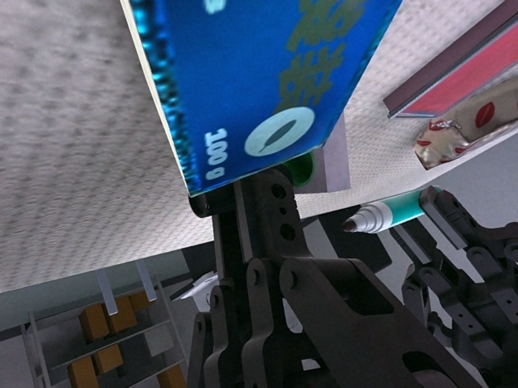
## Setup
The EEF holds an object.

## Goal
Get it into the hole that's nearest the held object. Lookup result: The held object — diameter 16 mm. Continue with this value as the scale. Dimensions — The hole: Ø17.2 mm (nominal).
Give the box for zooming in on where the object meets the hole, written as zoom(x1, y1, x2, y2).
zoom(130, 90, 340, 300)
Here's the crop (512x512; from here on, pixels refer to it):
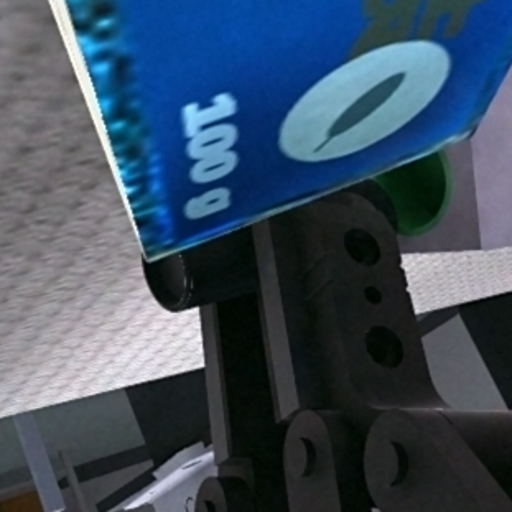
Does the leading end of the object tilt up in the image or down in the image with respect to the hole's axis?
Up
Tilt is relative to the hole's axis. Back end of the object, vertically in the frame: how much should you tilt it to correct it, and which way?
5°, up
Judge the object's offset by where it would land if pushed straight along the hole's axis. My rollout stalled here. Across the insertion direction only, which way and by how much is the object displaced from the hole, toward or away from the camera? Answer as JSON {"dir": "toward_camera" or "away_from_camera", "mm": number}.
{"dir": "away_from_camera", "mm": 7.2}
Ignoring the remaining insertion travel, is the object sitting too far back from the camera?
Yes.
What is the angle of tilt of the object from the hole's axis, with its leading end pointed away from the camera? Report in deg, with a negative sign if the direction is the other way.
-5
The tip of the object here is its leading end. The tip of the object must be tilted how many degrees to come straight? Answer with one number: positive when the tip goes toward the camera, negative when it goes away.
-5°
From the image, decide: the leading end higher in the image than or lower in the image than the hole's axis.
Lower
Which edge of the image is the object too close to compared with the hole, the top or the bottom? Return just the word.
bottom
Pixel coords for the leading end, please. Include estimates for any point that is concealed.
[367, 219]
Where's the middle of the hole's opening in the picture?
[407, 182]
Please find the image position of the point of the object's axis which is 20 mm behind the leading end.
[284, 239]
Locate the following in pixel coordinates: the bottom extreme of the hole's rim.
[412, 229]
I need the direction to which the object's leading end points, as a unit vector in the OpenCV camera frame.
[0.75, -0.20, 0.63]
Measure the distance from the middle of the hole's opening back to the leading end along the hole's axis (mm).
3.7
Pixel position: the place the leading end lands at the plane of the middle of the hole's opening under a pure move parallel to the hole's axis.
[380, 217]
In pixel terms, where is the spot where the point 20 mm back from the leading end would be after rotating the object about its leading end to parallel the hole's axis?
[289, 229]
